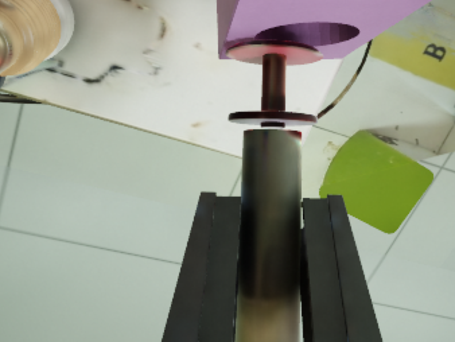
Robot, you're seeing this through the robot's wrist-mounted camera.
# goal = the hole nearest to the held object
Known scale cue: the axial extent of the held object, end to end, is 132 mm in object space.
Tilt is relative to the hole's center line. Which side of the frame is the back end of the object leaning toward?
Left
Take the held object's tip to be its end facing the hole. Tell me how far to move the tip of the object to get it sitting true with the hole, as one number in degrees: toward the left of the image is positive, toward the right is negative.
5°
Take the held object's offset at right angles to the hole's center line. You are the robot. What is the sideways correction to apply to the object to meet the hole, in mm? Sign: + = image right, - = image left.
+11.3 mm
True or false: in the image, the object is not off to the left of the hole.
False
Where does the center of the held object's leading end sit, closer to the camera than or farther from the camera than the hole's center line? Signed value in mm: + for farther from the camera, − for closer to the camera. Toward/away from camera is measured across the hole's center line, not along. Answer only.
6.9
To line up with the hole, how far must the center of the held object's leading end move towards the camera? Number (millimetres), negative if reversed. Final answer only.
6.9
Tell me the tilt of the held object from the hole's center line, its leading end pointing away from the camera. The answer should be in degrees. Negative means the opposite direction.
2
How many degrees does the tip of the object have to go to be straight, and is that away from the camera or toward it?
2°, toward the camera
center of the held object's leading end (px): (274,49)
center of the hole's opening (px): (307,36)
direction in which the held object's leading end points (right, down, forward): [0.02, -0.98, 0.20]
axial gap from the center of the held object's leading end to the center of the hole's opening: 2.0 mm
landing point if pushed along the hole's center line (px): (274,44)
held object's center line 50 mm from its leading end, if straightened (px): (283,198)
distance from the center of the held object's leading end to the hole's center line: 13.2 mm
